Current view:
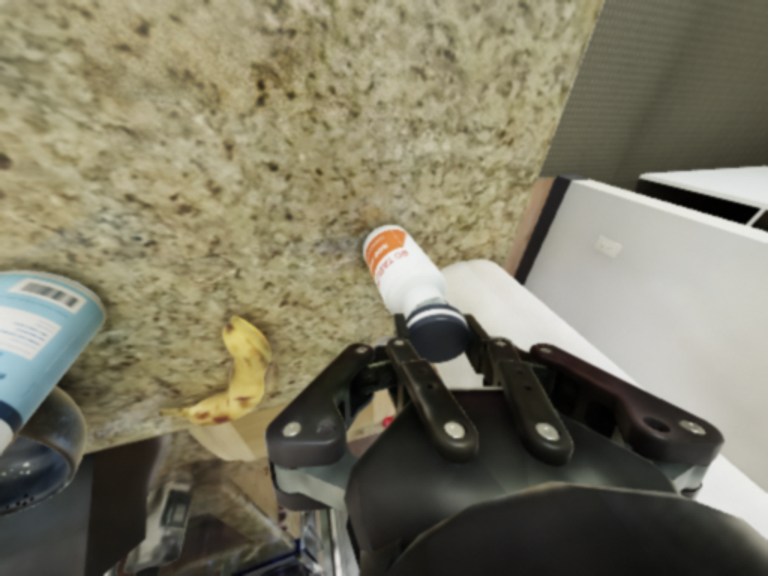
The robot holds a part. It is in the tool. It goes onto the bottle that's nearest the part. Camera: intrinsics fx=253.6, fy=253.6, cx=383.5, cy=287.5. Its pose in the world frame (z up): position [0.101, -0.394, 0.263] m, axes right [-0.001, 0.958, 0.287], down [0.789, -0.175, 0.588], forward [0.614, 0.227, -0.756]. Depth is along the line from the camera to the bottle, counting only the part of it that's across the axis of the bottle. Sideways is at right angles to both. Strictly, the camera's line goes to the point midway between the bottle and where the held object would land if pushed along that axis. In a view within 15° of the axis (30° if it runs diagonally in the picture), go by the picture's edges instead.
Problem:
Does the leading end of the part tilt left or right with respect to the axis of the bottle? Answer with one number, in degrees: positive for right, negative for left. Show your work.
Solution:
Leading end at [434, 326]
10 mm back along its center line: [436, 338]
If it were straight, that would be at [441, 337]
The difference has a component of 3.8 px left
At about 1.62 px/mm, that's 3.8 / 1.62 = 2.3 mm
Its rear end leans asin(2.3 / 10) = 13° that way, so its leading end points right
So: 13
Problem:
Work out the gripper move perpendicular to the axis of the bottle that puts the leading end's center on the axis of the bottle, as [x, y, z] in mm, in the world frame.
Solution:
[5.0, 4.3, 0.0]
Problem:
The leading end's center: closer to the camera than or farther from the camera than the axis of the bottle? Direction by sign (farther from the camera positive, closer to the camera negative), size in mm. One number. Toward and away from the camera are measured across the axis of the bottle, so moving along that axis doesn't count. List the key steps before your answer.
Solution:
Leading end at [434, 326], bottle at [429, 314]
Gap along the axis ≈ 15.6 mm
Pushed straight on, it lands at [424, 310]
Its miss has a component of 5.9 px closer to the camera
Scale that way ≈ 0.92 px/mm
Offset = 5.9 / 0.92 = 6.4 mm
So: -6.4
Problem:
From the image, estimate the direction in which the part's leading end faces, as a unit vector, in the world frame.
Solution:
[0.03, 0.28, -0.96]
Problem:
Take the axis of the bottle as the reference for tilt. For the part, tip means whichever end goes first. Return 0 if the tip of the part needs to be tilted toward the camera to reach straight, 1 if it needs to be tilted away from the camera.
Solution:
0
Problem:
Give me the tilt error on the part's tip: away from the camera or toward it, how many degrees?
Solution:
Away from the camera, 10°
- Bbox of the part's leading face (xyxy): [403, 303, 465, 347]
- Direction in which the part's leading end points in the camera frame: [0.00, -0.59, 0.81]
